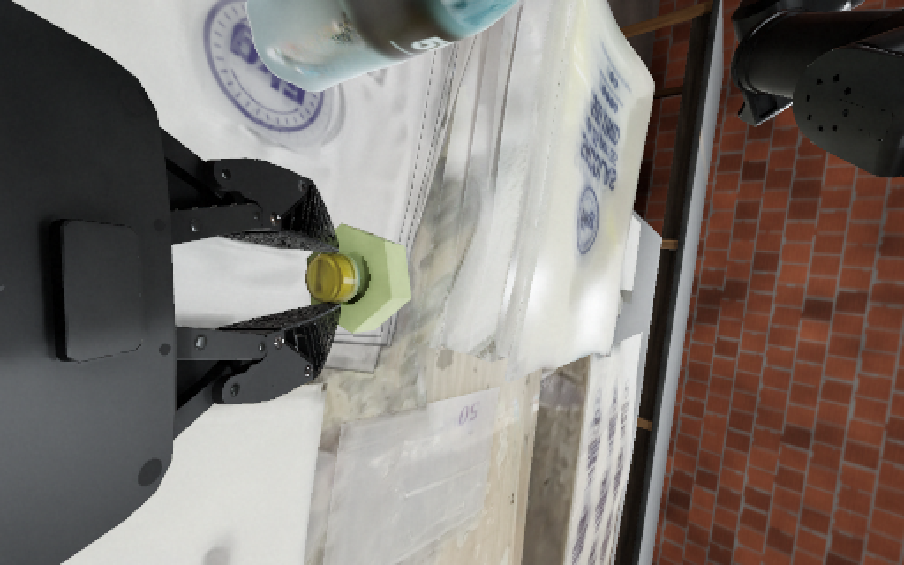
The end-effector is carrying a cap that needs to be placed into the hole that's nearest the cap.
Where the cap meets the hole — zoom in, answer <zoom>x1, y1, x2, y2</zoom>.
<zoom>250, 170, 430, 350</zoom>
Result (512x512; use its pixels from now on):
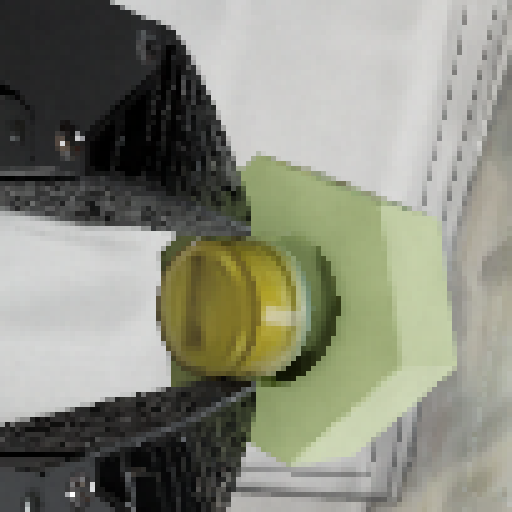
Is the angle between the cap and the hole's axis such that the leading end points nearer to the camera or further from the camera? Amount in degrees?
nearer, 4°
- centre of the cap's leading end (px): [256, 308]
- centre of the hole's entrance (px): [272, 307]
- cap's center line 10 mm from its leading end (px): [219, 309]
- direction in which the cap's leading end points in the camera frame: [0.42, -0.03, 0.91]
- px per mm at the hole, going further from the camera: 4.1
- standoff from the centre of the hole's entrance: 2.9 mm
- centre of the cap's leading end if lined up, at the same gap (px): [263, 306]
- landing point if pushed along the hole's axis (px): [265, 308]
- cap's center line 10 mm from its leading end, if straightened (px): [223, 305]
